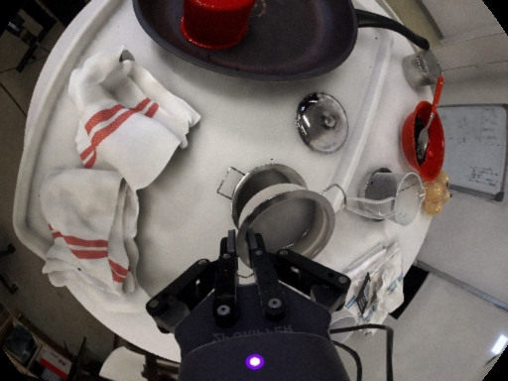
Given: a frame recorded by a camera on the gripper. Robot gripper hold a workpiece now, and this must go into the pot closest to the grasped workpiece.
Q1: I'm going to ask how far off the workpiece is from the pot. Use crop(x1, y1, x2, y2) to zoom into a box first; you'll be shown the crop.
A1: crop(170, 150, 320, 300)
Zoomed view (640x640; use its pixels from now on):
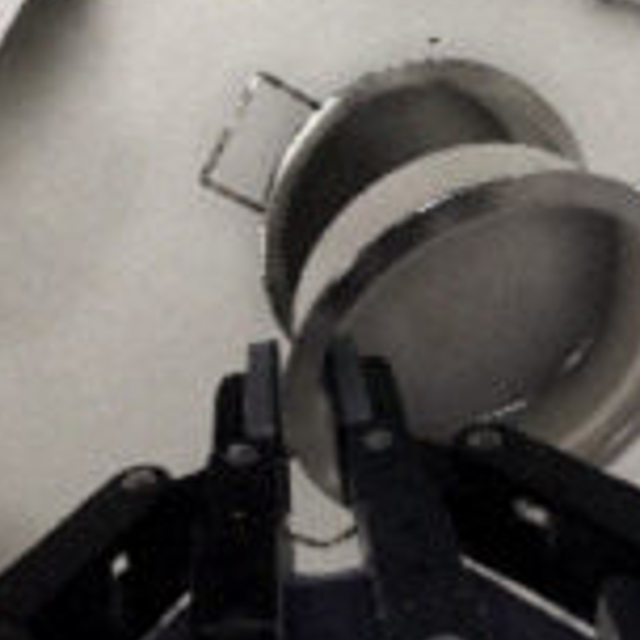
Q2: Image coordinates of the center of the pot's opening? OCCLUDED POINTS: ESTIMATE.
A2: [439, 240]
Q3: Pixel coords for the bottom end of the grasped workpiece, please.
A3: [464, 300]
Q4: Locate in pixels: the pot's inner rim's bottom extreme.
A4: [436, 388]
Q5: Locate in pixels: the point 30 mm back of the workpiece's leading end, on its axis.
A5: [508, 377]
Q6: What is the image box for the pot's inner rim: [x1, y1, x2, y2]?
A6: [284, 82, 576, 388]
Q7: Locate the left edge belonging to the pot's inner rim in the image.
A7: [282, 250]
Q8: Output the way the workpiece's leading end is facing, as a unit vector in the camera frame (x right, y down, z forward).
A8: [-0.22, -0.44, 0.87]
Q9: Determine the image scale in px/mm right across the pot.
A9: 3.4
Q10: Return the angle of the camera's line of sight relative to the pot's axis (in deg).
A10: 24°
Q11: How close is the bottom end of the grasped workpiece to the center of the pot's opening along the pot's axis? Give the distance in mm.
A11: Hard to tell from this far: roughly 16 to 40 mm. A closer look would settle it.
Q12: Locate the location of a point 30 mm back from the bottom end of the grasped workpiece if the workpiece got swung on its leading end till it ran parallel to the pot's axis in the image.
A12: [516, 340]
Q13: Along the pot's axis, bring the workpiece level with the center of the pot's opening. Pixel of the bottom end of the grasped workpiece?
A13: [425, 269]
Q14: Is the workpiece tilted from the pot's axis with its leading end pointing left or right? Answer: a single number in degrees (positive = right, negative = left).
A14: +2
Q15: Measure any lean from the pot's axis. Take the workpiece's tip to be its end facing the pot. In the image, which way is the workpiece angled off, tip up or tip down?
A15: Tip up
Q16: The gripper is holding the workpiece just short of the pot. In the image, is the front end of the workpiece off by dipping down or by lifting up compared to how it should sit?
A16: up
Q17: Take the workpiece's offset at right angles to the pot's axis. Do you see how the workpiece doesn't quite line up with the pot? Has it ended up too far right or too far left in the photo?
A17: It's ended up too far left.
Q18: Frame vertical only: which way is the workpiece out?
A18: Toward the bottom
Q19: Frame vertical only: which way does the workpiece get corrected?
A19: Toward the top
